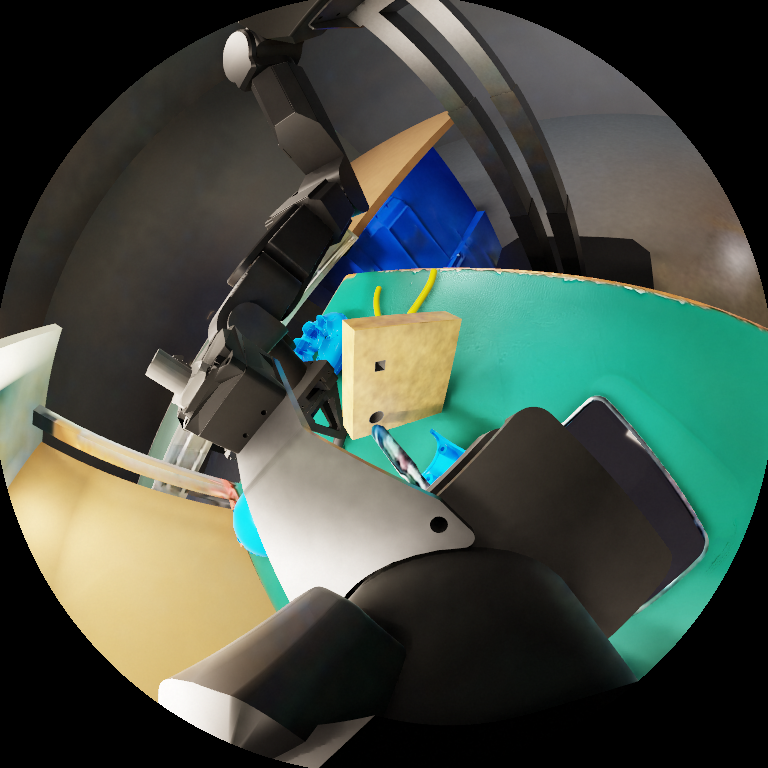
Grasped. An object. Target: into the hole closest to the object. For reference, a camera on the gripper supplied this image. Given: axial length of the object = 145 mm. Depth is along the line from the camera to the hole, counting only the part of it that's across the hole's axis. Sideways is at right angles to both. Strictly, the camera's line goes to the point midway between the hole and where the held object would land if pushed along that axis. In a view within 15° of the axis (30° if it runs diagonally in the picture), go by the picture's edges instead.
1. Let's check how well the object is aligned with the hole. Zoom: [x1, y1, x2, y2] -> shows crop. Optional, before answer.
[330, 390, 430, 490]
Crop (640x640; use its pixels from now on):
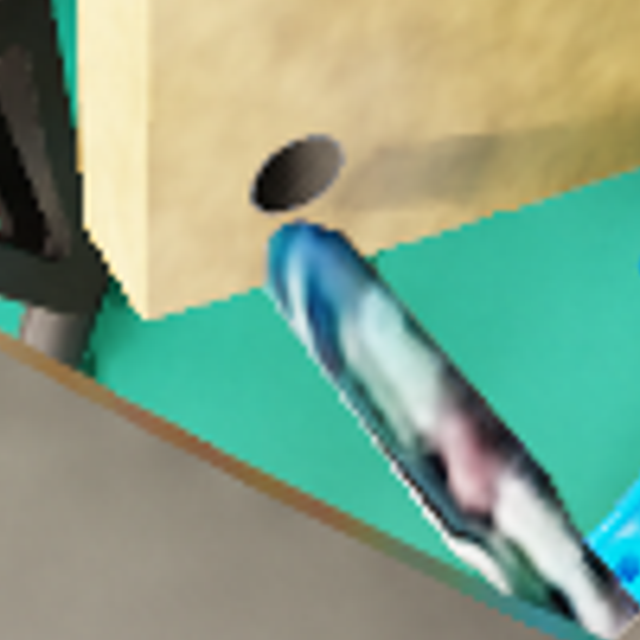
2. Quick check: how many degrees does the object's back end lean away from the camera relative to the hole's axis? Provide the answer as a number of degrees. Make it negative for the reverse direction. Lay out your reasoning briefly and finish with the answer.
Leading end at x=286, y=236
50 mm back along its center line: x=501, y=510
If it were straight, that would be at x=496, y=516
The difference has a component of 1.7 px nearer to the camera
At about 4.54 px/mm, that's 1.7 / 4.54 = 0.4 mm
Its back end leans asin(0.4 / 50) = 0° that way
Answer: 0
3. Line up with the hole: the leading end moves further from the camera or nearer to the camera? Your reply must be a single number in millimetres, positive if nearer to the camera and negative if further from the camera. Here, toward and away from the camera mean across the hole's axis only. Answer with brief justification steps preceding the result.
Leading end at x=286, y=236, hole at x=296, y=175
Gap along the axis ≈ 10.7 mm
Pushed straight in, it lands at x=249, y=186
Its miss has a component of 19.4 px nearer to the camera
Scale that way ≈ 5.21 px/mm
Offset = 19.4 / 5.21 = 3.7 mm
Answer: -3.7
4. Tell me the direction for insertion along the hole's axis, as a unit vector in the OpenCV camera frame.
[-0.47, -0.50, 0.73]
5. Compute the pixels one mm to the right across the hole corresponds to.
7.6
